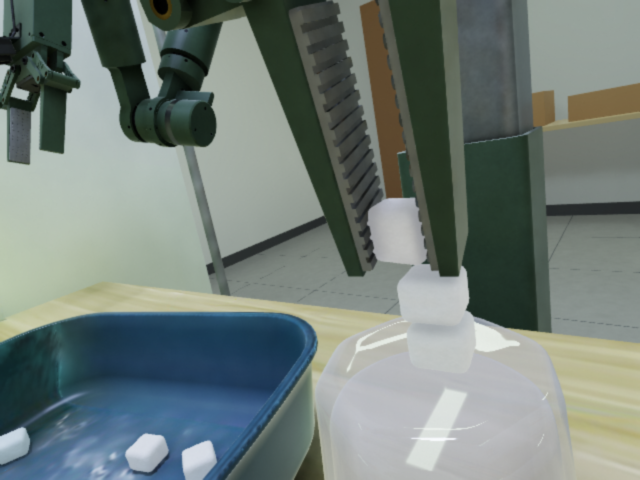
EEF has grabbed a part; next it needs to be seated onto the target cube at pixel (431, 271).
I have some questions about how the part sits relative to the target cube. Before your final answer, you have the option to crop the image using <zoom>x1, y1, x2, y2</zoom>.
<zoom>320, 130, 490, 300</zoom>
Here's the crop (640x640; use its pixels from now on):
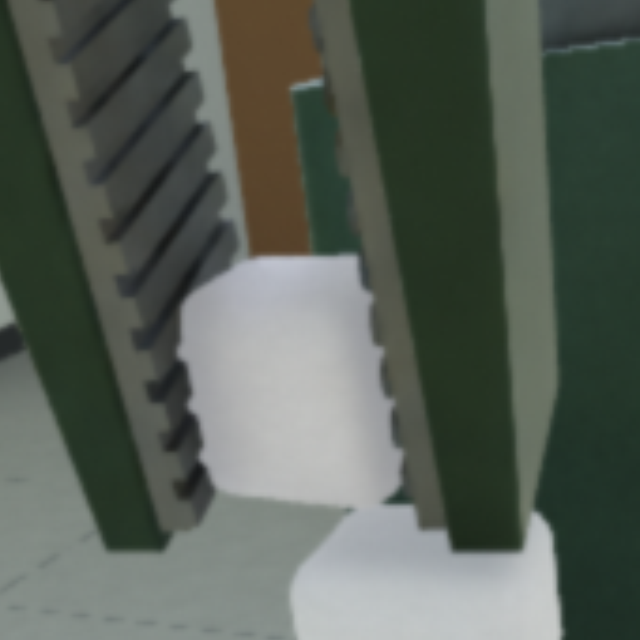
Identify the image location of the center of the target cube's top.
(418, 532)
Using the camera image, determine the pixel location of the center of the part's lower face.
(325, 476)
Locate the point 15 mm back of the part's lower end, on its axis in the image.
(293, 291)
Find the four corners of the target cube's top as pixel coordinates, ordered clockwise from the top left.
(350, 497), (546, 497), (500, 574), (285, 568)
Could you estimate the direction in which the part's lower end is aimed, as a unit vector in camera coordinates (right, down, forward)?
[0.23, 0.91, 0.34]
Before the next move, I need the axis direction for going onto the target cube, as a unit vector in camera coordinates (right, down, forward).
[0.18, 0.96, 0.24]
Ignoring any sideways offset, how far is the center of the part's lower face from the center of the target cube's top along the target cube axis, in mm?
3.4 mm
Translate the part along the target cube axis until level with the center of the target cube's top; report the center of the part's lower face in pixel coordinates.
(331, 518)
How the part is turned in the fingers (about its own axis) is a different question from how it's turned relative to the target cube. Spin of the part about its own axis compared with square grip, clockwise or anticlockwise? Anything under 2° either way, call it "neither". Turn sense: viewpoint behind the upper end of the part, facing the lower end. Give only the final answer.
Clockwise
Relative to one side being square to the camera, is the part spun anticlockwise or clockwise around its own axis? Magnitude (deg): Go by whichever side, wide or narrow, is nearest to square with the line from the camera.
Clockwise, 32°
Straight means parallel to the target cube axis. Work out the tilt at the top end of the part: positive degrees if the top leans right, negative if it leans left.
-2°
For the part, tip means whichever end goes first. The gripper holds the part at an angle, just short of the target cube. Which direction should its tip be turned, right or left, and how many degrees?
Left, 2 degrees
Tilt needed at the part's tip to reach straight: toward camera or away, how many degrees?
Toward, 7°
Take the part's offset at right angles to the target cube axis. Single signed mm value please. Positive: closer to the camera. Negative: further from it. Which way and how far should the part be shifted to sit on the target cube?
5.0
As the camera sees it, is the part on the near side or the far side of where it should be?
the far side
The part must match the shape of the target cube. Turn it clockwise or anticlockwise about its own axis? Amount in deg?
Anticlockwise, 11°
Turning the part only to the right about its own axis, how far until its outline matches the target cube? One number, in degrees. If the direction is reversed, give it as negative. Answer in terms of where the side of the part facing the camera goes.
11
